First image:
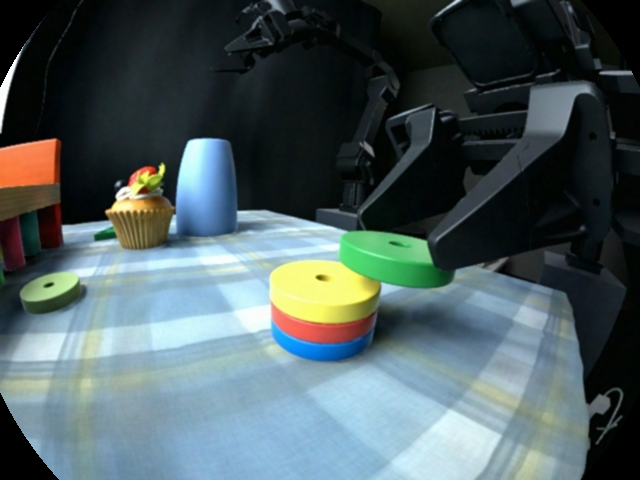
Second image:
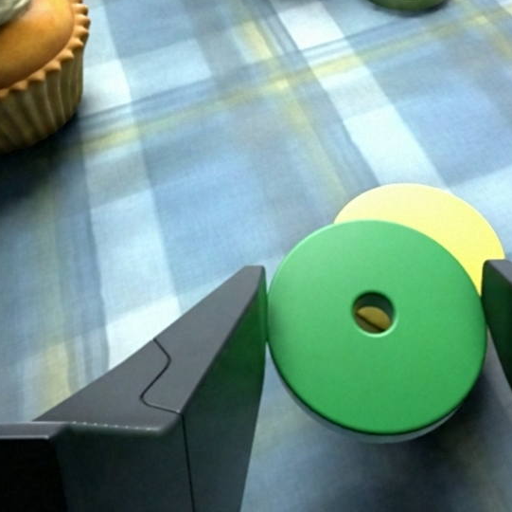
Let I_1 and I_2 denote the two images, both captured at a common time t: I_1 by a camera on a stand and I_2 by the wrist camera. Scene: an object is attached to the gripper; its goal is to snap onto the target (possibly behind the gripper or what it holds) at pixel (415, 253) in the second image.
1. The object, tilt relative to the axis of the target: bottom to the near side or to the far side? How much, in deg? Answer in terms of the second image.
far side, 3°

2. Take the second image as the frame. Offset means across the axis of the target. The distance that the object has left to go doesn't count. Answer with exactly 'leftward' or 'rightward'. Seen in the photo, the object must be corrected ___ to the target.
rightward

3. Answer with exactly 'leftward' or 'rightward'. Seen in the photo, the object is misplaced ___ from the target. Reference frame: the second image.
leftward

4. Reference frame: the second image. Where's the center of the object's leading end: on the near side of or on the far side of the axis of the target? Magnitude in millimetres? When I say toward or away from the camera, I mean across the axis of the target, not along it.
near side, 25.0 mm

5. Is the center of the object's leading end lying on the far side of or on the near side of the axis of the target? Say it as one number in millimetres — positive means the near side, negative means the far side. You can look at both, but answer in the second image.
+25.0
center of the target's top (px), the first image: (326, 277)
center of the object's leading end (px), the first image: (396, 265)
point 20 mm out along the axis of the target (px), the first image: (330, 226)
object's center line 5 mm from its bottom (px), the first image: (399, 251)
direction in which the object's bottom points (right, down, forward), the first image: [-0.11, 0.97, 0.22]
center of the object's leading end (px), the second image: (371, 326)
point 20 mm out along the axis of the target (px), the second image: (428, 207)
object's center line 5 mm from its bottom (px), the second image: (372, 317)
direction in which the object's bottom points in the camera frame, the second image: [0.06, 0.62, 0.79]
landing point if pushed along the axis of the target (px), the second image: (367, 343)
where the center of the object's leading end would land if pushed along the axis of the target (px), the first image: (392, 287)
